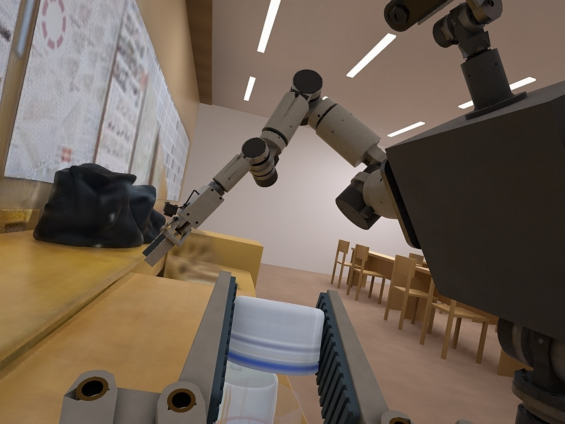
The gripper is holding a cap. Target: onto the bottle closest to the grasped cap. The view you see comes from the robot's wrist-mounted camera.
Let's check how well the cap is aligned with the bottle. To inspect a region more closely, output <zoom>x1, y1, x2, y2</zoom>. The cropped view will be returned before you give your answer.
<zoom>140, 224, 340, 424</zoom>
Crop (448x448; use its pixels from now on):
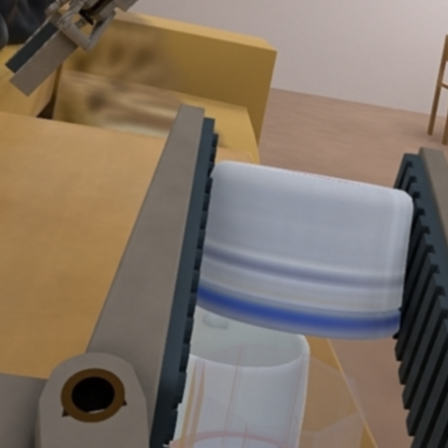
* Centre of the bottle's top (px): (277, 385)
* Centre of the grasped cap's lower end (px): (291, 310)
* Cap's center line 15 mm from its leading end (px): (307, 212)
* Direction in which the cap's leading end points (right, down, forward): [-0.16, 0.96, -0.22]
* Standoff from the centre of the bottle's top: 12.0 mm
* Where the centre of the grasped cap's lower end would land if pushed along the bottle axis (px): (277, 386)
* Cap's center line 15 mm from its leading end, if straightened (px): (309, 216)
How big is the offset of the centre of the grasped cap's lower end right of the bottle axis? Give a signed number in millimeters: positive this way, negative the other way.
0.0
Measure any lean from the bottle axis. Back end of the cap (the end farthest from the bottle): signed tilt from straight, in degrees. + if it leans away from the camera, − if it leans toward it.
11.6°
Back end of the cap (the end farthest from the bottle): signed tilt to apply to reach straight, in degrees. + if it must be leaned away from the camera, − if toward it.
-11.6°
